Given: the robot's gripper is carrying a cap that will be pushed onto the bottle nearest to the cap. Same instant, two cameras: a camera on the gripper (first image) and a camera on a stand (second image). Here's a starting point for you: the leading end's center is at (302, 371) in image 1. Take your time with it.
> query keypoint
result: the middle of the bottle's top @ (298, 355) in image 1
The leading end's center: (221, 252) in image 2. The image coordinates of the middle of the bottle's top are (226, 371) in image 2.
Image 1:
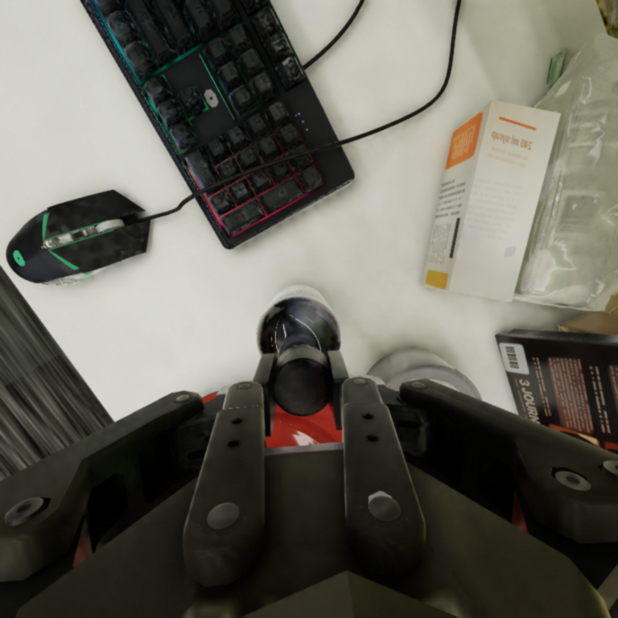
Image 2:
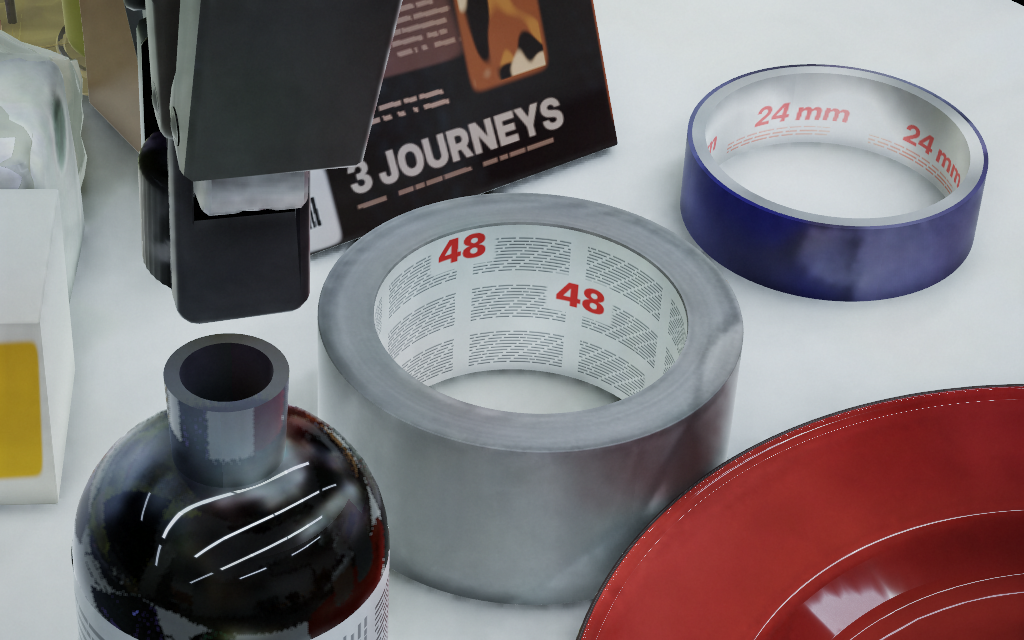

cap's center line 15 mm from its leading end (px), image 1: (302, 383)
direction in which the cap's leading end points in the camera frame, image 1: [-0.03, -0.14, 0.99]
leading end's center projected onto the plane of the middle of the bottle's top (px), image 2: (225, 364)
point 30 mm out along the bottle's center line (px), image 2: (220, 232)
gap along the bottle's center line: 24.5 mm
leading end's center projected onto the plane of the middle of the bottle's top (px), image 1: (302, 355)
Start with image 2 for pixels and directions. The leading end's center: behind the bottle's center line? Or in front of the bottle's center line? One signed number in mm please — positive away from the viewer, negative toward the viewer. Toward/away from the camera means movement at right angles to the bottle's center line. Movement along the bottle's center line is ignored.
2.0
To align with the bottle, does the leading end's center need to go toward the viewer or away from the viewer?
toward
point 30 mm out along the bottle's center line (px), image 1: (298, 375)
